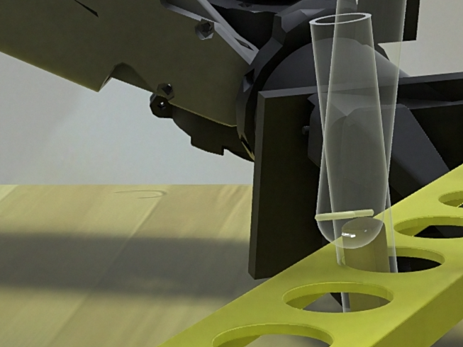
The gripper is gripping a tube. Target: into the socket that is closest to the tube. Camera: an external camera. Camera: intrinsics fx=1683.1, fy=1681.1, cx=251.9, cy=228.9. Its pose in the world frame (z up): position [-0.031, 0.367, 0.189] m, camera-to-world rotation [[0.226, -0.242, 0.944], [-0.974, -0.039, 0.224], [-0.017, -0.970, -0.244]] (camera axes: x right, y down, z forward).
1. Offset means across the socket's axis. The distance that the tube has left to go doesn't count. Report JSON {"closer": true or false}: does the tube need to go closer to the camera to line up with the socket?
{"closer": true}

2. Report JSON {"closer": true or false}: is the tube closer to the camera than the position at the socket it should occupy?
{"closer": false}

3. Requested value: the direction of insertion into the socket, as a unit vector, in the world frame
[0.00, 0.00, -1.00]

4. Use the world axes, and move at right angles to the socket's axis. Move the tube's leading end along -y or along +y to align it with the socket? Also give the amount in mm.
2 mm +y

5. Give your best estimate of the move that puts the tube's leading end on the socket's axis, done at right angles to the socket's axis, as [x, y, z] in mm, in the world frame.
[-2.1, 1.5, 0.0]

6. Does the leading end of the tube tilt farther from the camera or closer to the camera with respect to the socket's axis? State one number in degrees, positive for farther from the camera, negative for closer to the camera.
-9

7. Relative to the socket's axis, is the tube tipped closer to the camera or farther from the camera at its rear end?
farther

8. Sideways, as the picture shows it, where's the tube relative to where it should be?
Too far right

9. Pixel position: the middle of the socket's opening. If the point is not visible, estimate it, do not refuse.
[338, 297]

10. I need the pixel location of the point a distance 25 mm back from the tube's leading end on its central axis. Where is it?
[359, 127]

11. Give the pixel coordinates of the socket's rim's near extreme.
[337, 313]

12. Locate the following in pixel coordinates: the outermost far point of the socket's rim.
[338, 281]

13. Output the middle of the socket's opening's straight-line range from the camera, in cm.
34.9 cm

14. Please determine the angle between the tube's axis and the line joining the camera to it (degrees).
84

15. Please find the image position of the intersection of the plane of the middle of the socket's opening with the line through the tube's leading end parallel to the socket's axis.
[347, 294]
